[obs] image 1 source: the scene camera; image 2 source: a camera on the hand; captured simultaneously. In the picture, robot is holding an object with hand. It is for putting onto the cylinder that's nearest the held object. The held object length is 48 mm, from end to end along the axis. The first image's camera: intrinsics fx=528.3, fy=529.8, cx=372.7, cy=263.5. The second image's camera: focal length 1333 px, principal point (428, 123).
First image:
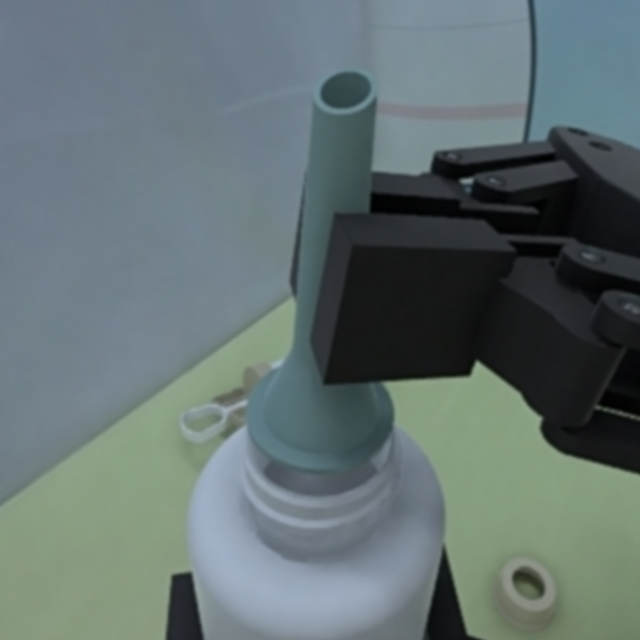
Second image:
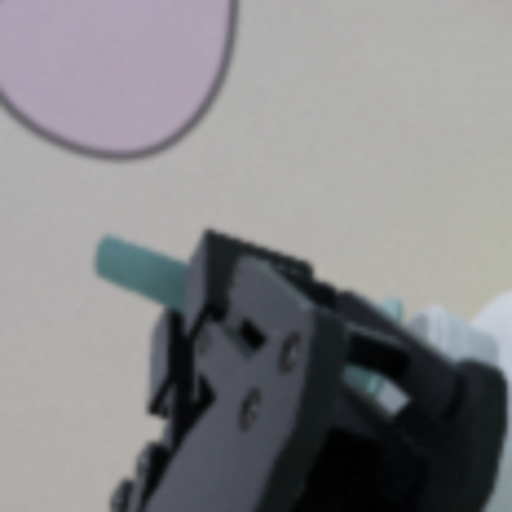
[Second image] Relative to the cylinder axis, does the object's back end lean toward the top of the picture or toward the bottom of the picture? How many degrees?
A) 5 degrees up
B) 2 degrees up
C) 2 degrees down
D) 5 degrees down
C
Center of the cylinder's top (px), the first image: (321, 434)
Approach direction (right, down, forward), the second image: [0.88, 0.43, 0.21]
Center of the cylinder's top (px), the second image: (398, 372)
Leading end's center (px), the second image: (373, 361)
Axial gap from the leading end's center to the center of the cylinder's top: 4.7 mm
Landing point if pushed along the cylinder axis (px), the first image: (320, 434)
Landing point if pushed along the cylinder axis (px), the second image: (398, 372)
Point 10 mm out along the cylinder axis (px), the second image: (344, 348)
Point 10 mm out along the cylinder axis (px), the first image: (321, 384)
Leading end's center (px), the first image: (320, 412)
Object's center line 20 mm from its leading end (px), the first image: (329, 300)
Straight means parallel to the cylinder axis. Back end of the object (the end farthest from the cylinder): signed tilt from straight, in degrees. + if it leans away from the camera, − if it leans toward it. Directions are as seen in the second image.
-2°
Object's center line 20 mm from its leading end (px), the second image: (261, 317)
